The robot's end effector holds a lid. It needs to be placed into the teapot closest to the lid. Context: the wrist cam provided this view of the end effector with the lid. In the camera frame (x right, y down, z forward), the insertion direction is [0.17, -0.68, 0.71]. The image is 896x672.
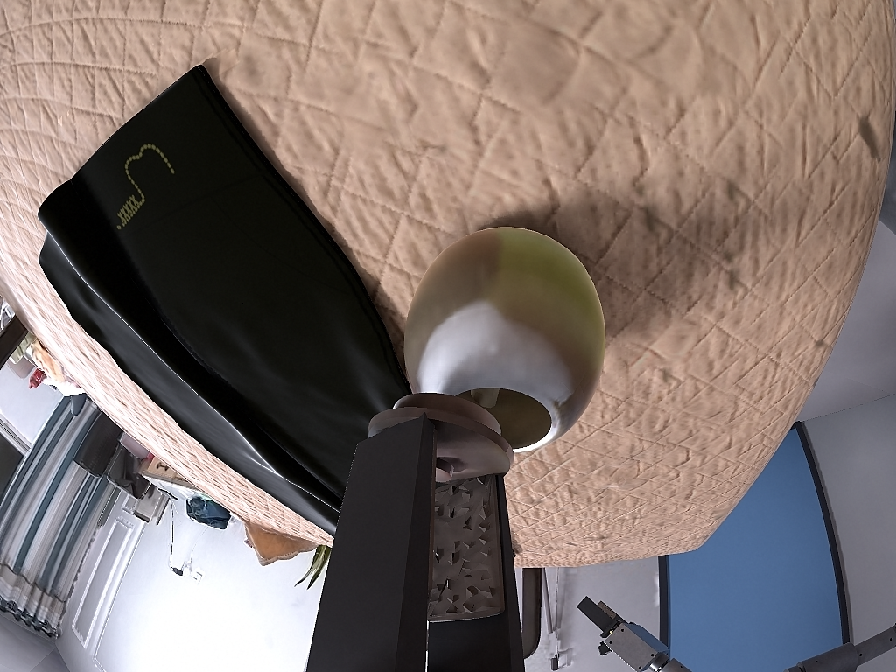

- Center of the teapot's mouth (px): [496, 422]
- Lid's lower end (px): [445, 425]
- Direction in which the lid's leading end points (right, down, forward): [0.21, -0.71, 0.67]
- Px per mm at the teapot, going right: 2.8
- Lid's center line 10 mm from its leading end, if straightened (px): [440, 452]
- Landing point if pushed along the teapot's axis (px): [451, 396]
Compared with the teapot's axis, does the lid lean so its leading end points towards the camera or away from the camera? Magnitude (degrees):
3.0° towards
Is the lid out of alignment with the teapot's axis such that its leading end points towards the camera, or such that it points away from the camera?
Towards
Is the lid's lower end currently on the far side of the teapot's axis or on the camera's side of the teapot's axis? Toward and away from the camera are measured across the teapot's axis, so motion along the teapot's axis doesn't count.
Camera's side
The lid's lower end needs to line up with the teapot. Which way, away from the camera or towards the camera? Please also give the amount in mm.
11 mm away
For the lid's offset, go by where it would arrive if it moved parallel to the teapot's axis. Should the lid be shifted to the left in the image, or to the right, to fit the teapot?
It should be shifted to the right.
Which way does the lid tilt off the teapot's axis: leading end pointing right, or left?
Right
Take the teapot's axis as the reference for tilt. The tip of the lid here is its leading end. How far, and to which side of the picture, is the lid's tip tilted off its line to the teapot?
2.3° to the right
